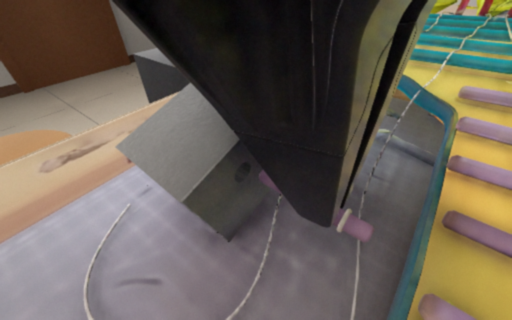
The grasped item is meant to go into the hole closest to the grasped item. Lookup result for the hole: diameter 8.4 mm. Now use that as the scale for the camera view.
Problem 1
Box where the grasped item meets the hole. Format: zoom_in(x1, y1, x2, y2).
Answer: zoom_in(190, 120, 290, 220)
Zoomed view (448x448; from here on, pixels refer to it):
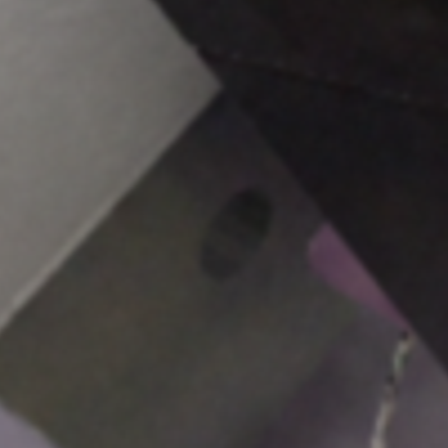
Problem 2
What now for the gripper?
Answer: Move the grasped item 3.0 mm down in the image and 6.0 mm closer to the camera. Then guide it straight in.
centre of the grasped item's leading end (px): x=323, y=242
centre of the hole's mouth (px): x=237, y=234
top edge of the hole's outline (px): x=264, y=188
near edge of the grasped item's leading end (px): x=310, y=234
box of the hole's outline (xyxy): [200, 186, 271, 280]
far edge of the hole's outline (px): x=259, y=246
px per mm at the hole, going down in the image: 12.5
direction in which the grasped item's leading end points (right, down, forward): [-0.77, -0.41, 0.49]
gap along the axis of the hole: 4.1 mm
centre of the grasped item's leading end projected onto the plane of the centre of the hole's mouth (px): x=285, y=221
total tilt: 1°
